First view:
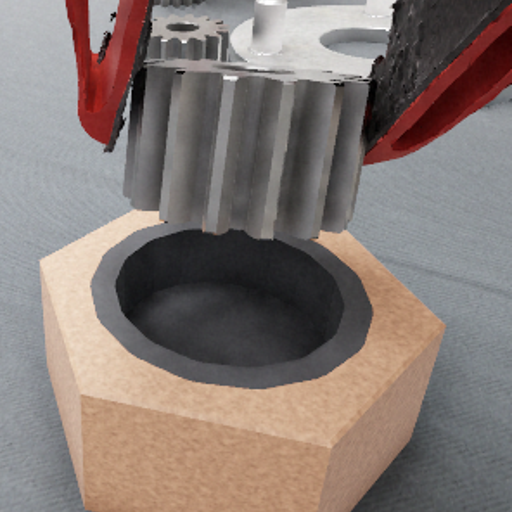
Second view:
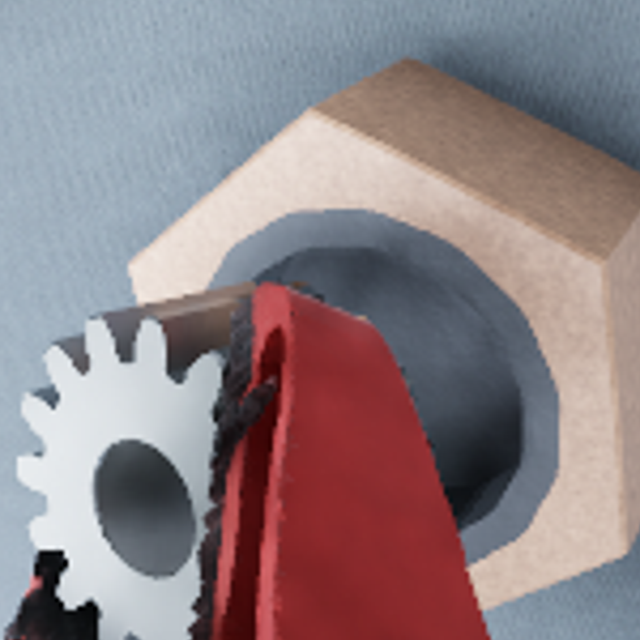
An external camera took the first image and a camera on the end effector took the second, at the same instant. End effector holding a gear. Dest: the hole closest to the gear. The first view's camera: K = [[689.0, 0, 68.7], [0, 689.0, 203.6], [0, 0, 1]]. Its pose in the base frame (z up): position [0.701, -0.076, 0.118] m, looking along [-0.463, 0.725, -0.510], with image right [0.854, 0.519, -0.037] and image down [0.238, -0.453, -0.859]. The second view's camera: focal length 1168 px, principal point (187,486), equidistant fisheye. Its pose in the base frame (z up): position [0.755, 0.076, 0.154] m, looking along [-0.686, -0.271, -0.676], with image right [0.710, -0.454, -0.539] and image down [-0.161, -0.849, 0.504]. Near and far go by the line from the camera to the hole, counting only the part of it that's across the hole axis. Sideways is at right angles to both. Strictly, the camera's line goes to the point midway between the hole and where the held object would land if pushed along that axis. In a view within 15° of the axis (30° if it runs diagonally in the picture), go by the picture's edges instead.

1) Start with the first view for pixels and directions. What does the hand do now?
Tilt the gear's rear end 16 degrees toward the camera, pivoting on its leading end. Shift the gear 2.7 mm toward the camera. Then guide it straight in.
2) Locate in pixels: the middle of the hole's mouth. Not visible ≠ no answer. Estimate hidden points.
(226,288)
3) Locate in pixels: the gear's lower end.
(233,205)
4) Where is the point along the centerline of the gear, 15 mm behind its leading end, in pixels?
(243,127)
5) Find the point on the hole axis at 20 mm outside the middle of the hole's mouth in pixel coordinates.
(234,202)
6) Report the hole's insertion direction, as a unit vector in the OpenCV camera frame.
[0.04, 0.86, 0.51]
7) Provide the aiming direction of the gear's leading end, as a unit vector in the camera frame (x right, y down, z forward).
[-0.06, 0.96, 0.27]
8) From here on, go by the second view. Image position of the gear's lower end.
(288,451)
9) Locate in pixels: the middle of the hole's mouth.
(366,402)
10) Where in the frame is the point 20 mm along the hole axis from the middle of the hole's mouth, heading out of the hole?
(295,476)
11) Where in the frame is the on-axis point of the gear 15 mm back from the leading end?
(207,483)
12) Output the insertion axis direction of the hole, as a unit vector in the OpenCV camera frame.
[0.54, -0.50, 0.68]
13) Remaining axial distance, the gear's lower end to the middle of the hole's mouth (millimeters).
17.8 mm
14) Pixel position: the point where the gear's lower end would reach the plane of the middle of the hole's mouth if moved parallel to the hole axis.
(352,386)
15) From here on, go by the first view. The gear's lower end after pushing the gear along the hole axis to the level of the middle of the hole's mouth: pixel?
(226,279)
